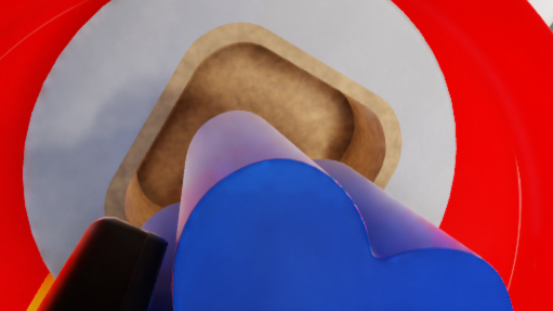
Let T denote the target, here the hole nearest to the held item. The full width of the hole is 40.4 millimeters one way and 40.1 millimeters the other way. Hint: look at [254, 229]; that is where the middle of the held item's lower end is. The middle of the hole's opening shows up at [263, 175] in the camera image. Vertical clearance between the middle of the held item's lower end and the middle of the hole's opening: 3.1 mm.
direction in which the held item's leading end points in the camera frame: [-0.21, -0.03, 0.98]
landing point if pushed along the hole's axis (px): [252, 221]

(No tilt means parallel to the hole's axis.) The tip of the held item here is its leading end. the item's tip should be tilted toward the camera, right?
yes
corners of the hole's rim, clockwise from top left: [222, 21], [405, 128], [299, 307], [103, 227]

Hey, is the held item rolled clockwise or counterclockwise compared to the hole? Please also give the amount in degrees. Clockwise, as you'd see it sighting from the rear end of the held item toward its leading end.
clockwise, 1 degree

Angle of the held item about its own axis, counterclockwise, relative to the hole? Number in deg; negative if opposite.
-1
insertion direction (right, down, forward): [-0.22, -0.16, 0.96]
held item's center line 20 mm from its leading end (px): [274, 285]

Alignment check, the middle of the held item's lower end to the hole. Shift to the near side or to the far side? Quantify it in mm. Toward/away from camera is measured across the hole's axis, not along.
near side, 7.7 mm

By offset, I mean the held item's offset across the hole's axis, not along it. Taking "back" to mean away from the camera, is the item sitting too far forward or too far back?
too far back
